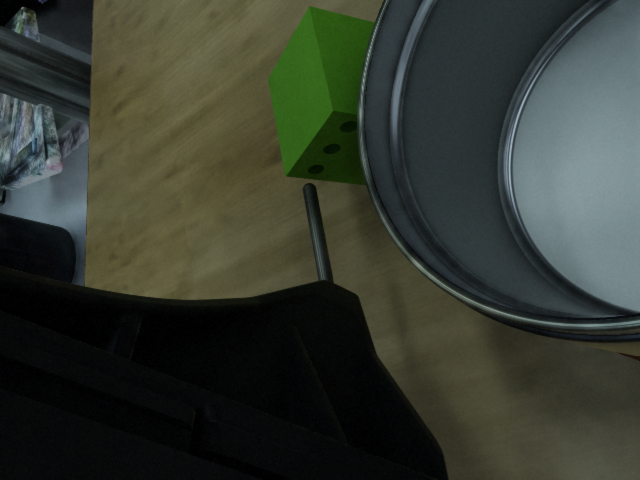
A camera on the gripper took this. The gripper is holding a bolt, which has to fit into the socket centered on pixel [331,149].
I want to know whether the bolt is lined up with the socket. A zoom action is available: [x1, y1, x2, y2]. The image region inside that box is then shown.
[200, 90, 380, 270]
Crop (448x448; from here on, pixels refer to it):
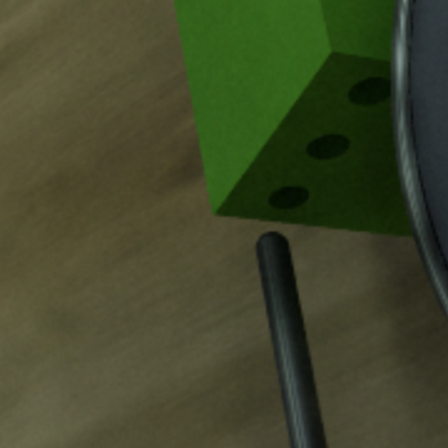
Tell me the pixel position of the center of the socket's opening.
(328, 146)
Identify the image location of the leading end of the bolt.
(270, 238)
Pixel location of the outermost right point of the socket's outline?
(350, 142)
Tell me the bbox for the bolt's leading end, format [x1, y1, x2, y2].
[253, 229, 287, 246]
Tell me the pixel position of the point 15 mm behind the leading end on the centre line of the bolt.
(289, 343)
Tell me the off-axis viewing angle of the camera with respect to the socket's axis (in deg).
56
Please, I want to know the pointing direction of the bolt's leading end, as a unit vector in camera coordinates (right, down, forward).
[-0.16, -0.89, 0.43]
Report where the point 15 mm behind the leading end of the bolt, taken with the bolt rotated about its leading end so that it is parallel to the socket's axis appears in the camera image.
(291, 342)
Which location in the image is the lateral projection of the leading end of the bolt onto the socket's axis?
(341, 208)
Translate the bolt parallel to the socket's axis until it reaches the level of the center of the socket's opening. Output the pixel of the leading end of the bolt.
(258, 176)
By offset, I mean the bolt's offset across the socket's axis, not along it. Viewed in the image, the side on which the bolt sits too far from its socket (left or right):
Left
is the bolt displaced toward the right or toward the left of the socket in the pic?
toward the left
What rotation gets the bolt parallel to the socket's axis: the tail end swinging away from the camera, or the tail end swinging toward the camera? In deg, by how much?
0°
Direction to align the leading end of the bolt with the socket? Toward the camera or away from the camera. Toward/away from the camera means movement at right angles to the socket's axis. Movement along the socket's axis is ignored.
Toward
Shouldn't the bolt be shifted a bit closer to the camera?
Yes
